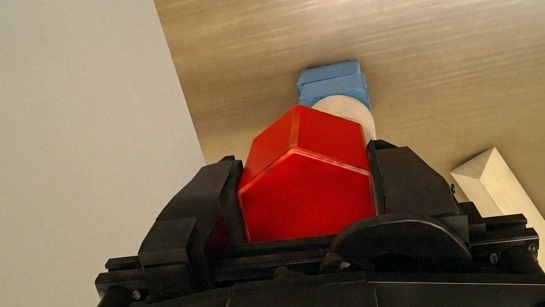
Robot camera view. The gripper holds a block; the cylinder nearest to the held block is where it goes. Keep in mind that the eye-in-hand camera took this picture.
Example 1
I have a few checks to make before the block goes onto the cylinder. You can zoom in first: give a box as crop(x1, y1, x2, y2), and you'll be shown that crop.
crop(190, 50, 400, 260)
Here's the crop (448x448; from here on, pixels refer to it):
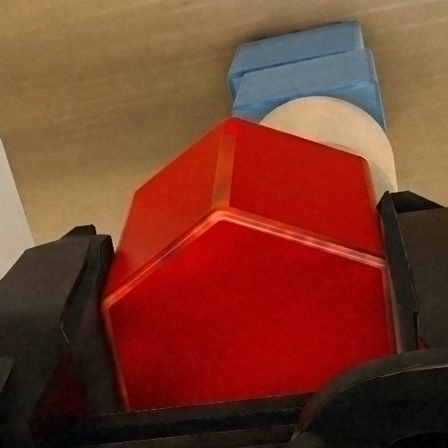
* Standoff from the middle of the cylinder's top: 11.6 mm
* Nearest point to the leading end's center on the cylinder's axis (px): (312, 250)
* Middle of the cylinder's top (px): (314, 223)

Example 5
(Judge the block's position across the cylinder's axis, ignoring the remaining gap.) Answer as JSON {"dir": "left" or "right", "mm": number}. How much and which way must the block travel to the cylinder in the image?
{"dir": "right", "mm": 9.2}

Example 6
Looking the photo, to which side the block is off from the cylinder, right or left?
Left

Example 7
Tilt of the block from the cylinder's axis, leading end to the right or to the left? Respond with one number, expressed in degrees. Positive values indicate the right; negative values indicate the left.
-3
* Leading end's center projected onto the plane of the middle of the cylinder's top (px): (262, 210)

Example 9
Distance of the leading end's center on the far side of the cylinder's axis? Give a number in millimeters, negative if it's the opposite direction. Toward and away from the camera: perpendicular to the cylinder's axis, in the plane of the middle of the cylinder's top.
-1.1
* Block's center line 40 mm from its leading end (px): (250, 358)
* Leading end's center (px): (257, 236)
